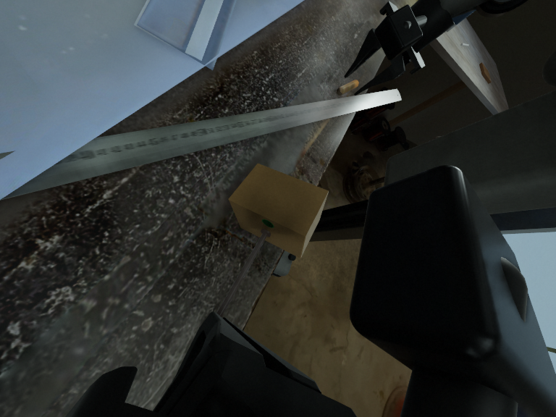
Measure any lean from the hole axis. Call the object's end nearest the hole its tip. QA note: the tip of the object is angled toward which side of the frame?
Left

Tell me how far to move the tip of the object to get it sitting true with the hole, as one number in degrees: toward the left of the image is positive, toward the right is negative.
-2.5°

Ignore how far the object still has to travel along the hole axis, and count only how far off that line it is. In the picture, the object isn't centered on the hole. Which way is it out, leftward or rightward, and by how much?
Rightward, 2.7 mm
